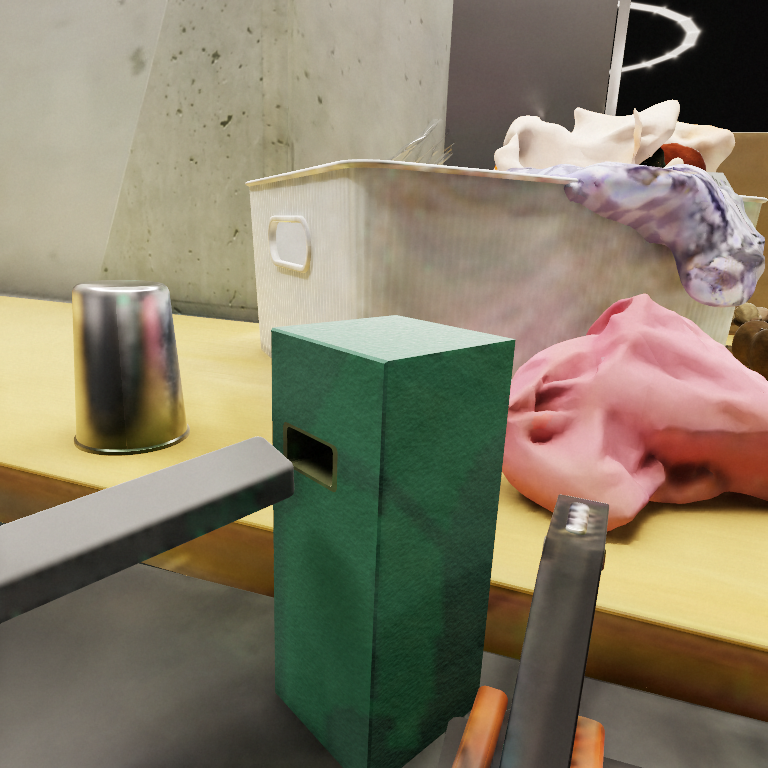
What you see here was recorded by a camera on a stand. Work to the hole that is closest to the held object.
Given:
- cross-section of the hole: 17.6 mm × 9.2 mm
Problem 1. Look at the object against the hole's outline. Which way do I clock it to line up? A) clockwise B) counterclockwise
B

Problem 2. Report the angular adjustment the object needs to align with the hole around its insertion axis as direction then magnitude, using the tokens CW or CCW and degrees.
CCW 6

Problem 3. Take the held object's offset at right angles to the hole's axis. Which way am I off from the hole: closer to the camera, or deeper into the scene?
Deeper into the scene.

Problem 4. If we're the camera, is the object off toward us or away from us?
away from us

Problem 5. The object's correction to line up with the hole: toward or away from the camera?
Toward

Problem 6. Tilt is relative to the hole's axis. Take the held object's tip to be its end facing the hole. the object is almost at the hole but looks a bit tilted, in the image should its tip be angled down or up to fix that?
its tip should be angled down.

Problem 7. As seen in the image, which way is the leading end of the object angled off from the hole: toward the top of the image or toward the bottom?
top

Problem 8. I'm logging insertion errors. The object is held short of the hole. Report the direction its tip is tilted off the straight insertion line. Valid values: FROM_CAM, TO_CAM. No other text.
TO_CAM
